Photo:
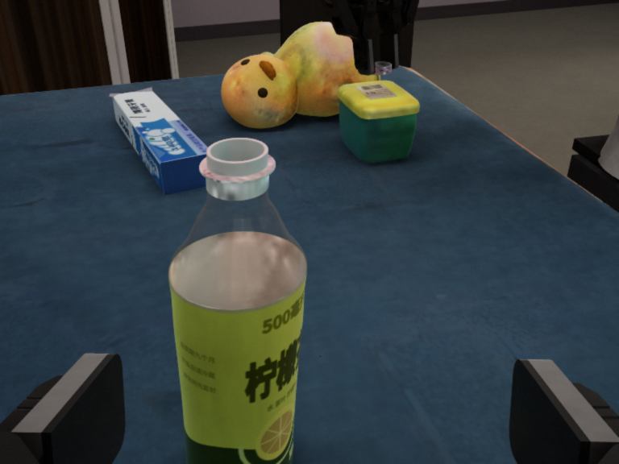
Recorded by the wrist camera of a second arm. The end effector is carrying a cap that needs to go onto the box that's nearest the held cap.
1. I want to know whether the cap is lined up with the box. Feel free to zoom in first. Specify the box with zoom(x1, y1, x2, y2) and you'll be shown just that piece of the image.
zoom(320, 20, 430, 130)
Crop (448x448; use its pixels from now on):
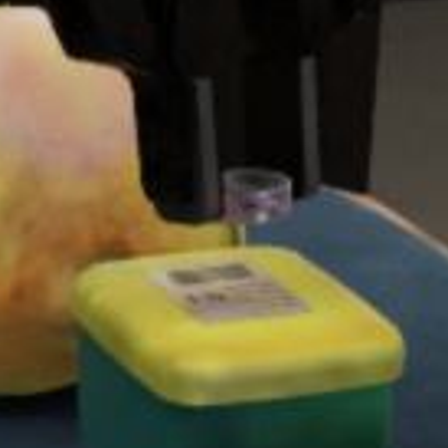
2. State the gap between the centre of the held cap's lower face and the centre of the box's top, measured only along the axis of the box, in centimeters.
2.33
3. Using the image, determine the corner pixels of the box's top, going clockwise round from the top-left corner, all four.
(88, 262), (278, 241), (389, 324), (185, 349)
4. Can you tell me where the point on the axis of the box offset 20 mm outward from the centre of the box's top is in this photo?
(238, 221)
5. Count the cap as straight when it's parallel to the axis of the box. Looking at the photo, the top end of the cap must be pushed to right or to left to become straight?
right
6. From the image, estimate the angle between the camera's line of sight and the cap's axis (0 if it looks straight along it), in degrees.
75
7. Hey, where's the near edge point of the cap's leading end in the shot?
(237, 225)
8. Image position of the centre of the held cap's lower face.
(238, 211)
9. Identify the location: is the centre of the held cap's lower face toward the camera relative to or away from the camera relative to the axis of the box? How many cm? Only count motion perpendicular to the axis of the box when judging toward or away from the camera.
Can't tell exactly from this view: probably between 0.70 cm toward and 0.50 cm away. I'd look again from closer, or from another side.
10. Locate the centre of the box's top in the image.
(234, 292)
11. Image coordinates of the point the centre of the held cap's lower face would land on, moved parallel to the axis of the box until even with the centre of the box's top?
(234, 295)
